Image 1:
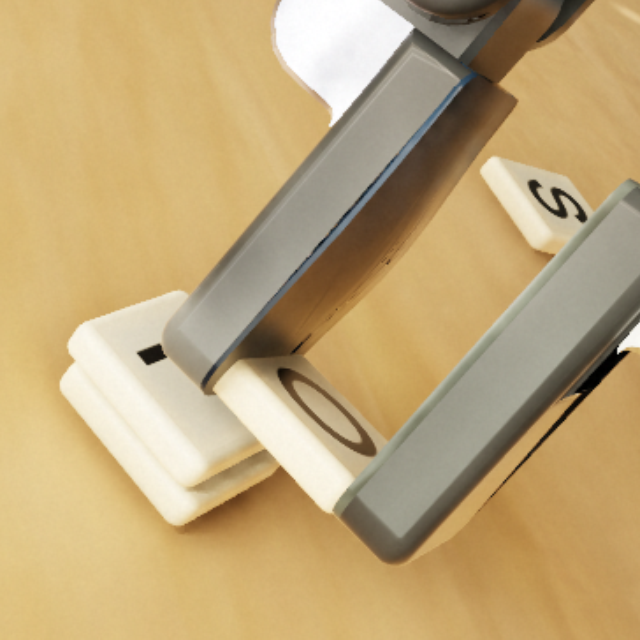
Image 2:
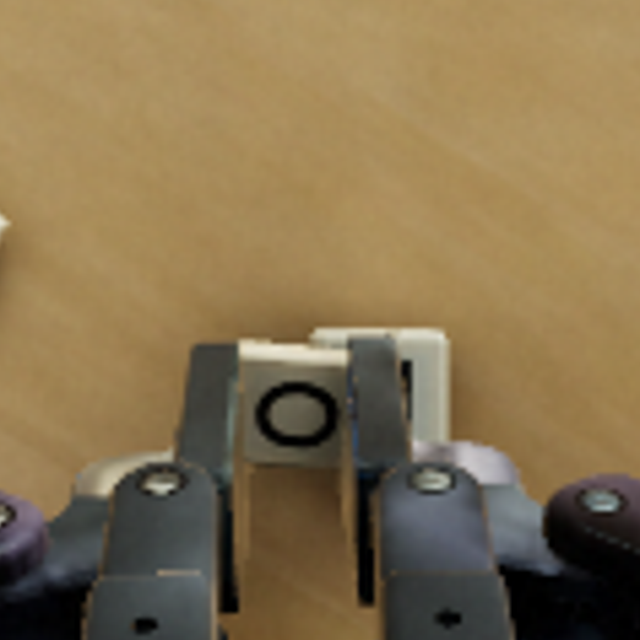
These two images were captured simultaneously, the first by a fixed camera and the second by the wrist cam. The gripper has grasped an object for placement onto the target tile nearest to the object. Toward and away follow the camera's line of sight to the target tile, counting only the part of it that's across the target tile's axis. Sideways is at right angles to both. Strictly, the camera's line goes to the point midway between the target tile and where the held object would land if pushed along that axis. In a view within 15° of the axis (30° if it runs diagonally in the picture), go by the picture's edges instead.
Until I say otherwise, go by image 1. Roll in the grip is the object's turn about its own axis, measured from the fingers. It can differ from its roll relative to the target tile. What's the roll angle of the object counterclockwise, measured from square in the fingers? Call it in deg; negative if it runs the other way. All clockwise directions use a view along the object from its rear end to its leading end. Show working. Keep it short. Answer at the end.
Across its leading end, its midline runs from (234, 373) to (369, 518)
Square in the fingers, that would run from (229, 373) to (374, 517)
So it's rolled about 7° clockwise
So: -7

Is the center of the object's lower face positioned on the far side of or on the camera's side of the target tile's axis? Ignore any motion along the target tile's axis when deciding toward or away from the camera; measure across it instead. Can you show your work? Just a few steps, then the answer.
Image 1: leading end at (299, 443), target tile at (194, 369)
Image 2: leading end at (296, 401), target tile at (383, 397)
Let g be the gap along the axis, d the offset away from image 1's camera, and s the offset to the right in image 1
s ≈ 12.0 mm
In image 1 it looks 1.1 mm out along the axis: 0.83 g + 0.56 d - 0.03 s = 1.1
In image 2 it looks 1.5 mm out along the axis: 0.22 g + 0.93 d + 0.29 s = 1.5
Solving: g = 3.8 mm, d = -3.0 mm
So: camera's side

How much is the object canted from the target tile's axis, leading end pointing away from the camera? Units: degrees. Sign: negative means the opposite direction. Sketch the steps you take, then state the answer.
If it were straight, the object would be seen about 56° from end-on
It's seen about 73° from end-on
Its rear end leans 73 - 56 = 17° away from the camera, so its leading end points towards the camera
So: -17

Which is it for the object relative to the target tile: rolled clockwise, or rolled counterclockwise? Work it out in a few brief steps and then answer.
Across its leading end, its midline runs from (234, 373) to (369, 518)
Matched to the target tile, that would run from (228, 373) to (374, 517)
So it's rolled about 8° clockwise
So: clockwise
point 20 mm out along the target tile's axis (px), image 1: (308, 232)
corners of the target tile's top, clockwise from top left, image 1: (77, 319), (185, 283), (306, 417), (204, 470)
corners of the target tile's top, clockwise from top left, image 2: (317, 334), (448, 334), (447, 459), (319, 459)
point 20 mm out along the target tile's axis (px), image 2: (380, 429)
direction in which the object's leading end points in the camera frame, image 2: [0.02, -0.53, 0.85]
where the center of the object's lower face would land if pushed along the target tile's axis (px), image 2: (298, 395)
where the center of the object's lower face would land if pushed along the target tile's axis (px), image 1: (277, 466)
